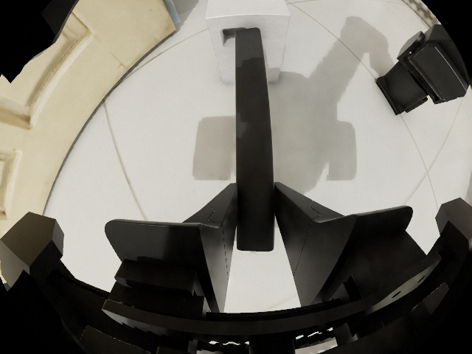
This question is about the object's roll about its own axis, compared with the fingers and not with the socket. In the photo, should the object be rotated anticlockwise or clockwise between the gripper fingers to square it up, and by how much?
It should be rotated 13° clockwise between the fingers.

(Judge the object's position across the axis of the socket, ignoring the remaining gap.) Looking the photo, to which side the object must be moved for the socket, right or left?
Left

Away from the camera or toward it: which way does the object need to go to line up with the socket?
away

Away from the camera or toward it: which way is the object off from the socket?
toward

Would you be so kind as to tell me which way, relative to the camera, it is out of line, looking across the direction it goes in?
Toward the camera

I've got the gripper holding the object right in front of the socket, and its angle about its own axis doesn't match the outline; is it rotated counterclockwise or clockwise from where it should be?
It's rotated 9° counterclockwise from where it should be.

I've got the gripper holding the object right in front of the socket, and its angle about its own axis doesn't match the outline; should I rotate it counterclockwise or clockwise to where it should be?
Rotate it 9° clockwise.
